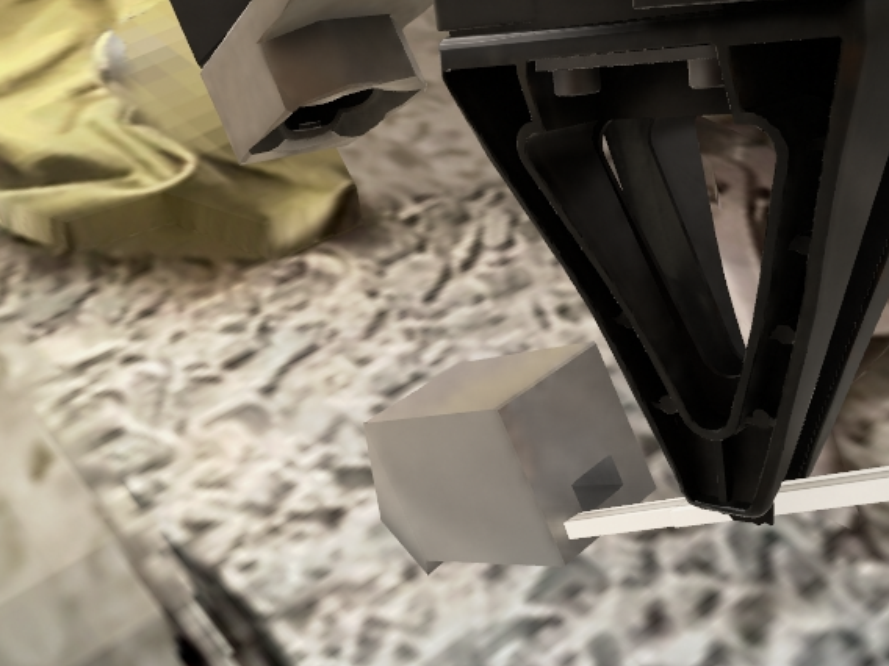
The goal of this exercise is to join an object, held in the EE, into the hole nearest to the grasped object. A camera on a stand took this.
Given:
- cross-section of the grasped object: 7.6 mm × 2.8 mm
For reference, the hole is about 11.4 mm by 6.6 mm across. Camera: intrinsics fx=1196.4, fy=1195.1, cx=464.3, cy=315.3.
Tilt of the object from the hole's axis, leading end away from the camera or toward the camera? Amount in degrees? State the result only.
toward, 5°

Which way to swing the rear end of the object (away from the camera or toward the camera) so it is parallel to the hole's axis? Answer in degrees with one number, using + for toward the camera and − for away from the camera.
5

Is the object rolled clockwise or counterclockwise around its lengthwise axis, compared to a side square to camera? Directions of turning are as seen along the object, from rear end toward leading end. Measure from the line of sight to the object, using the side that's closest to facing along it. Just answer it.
counterclockwise

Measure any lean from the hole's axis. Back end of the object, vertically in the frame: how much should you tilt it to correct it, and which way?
6°, down

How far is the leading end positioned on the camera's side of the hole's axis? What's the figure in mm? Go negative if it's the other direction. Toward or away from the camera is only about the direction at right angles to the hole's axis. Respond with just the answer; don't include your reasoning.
8.0

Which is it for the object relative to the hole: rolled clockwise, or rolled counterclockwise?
clockwise

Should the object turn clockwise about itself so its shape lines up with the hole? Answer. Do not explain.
no
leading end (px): (573, 525)
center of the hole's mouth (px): (597, 484)
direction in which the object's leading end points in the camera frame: [-0.67, 0.22, 0.70]
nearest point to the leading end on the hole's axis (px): (605, 484)
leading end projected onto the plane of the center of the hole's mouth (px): (566, 525)
